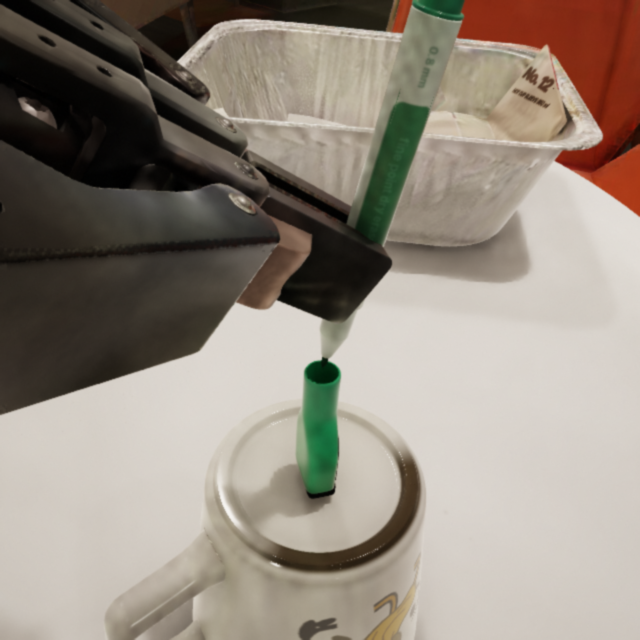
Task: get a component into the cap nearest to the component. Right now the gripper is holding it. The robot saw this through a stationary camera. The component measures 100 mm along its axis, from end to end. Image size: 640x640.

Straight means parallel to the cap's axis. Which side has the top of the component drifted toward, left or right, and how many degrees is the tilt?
Right, 10°

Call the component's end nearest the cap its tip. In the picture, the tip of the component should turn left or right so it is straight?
right
